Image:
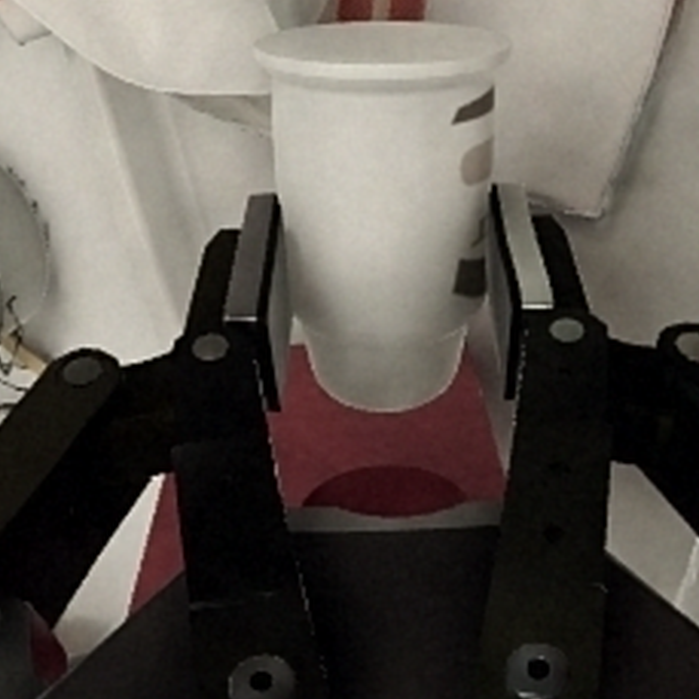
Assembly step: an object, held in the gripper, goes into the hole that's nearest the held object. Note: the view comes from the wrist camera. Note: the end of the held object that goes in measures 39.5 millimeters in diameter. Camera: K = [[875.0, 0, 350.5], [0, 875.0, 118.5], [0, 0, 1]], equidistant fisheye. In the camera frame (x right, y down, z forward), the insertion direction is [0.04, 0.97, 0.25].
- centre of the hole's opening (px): x=385, y=516
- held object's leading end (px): x=385, y=385
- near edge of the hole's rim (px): x=387, y=577
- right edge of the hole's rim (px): x=474, y=512
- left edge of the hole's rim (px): x=297, y=518
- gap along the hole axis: 44.6 mm
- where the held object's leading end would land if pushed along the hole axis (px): x=390, y=545
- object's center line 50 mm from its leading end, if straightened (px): x=376, y=151
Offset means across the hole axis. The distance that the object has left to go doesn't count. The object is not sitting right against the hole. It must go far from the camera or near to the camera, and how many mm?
Far from the camera, by 10.6 mm.
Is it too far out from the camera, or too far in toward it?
Too far in toward the camera, 10.6 mm.
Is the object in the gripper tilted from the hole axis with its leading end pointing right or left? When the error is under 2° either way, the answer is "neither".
neither
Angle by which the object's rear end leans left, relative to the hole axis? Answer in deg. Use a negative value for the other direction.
-1
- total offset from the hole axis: 10.6 mm
